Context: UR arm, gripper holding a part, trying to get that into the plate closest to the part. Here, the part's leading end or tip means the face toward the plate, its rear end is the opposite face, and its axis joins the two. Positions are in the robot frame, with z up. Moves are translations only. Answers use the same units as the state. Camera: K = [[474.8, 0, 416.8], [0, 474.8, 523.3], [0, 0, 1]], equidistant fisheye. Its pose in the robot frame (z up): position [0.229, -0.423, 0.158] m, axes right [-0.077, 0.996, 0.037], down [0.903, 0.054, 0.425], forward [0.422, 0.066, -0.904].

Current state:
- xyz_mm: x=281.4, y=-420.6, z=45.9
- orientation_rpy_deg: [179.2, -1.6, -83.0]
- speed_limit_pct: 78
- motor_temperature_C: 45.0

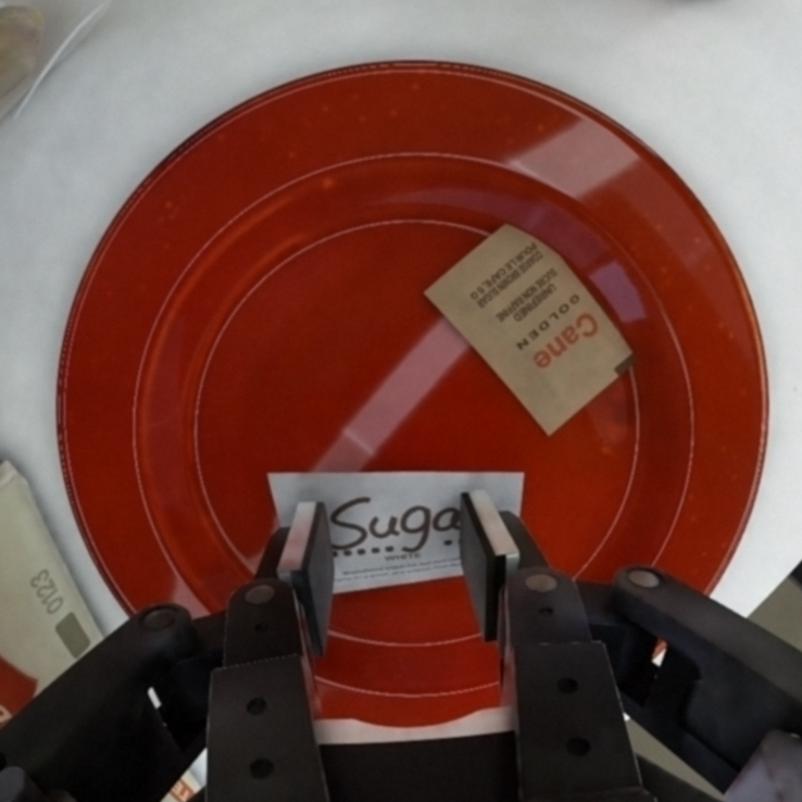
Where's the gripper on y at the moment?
-420.6 mm
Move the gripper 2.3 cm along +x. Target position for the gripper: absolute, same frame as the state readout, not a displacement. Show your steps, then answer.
Now at x=281.4, y=-420.6, z=45.9
Move by x=23.0, y=0.0, z=0.0
x: 281.4 + 23.0 = 304.4
y: -420.6 + 0.0 = -420.6
z: 45.9 + 0.0 = 45.9
Answer: x=304.4, y=-420.6, z=45.9
